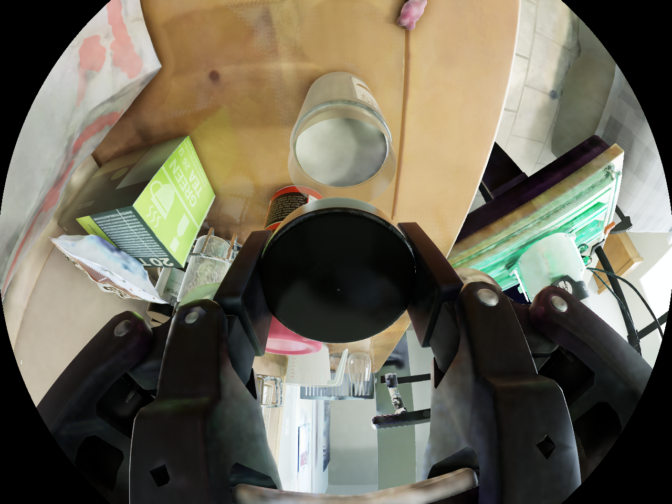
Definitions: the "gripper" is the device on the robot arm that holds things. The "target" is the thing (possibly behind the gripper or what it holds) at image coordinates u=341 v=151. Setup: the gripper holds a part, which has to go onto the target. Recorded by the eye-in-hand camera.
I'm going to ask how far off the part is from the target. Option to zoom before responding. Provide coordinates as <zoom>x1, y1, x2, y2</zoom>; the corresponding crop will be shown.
<zoom>140, 40, 460, 360</zoom>
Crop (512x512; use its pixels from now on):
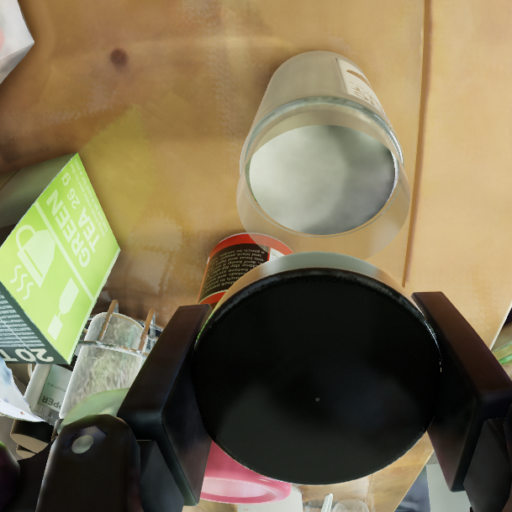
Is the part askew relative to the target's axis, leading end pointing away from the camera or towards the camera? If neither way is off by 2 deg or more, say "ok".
Away
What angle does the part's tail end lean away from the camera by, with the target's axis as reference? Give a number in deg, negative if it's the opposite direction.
-28
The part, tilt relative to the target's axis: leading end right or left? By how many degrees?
Left, 1 deg
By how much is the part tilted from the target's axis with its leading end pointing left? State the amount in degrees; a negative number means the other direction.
1
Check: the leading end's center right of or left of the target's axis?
Left
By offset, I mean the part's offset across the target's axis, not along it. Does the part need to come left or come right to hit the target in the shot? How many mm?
Right, 2 mm
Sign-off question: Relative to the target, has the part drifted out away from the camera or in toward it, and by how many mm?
Out away from the camera, 15 mm
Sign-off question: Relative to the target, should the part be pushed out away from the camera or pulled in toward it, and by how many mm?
In toward the camera, 15 mm
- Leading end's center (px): (316, 363)
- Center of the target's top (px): (322, 178)
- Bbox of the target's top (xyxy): [249, 111, 395, 234]
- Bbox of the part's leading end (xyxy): [204, 251, 427, 447]
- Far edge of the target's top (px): (323, 235)
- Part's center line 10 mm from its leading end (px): (317, 391)
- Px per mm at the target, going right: 3.9
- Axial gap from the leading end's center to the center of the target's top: 46 mm
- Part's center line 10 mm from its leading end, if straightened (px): (316, 408)
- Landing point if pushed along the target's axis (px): (315, 224)
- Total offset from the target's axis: 15 mm
